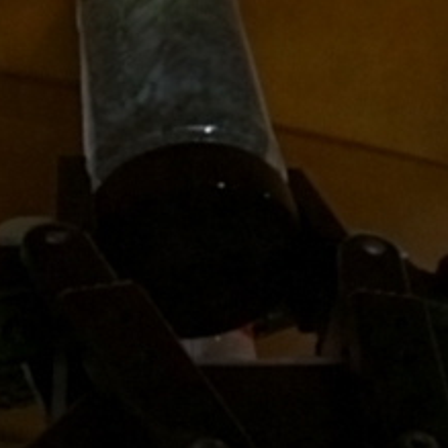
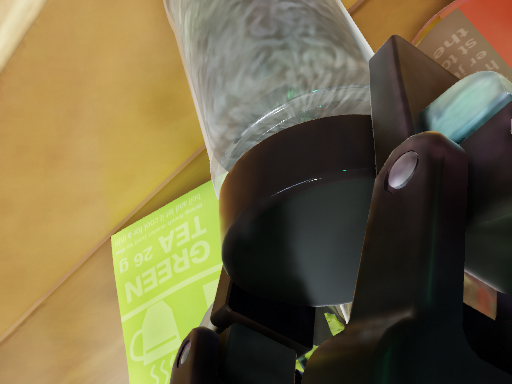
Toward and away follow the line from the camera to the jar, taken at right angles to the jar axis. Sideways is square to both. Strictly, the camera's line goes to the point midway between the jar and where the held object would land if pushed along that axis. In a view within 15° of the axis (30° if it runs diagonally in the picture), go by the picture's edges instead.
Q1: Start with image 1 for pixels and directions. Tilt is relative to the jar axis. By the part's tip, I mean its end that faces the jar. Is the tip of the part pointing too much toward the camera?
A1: No
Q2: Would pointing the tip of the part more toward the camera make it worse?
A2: No
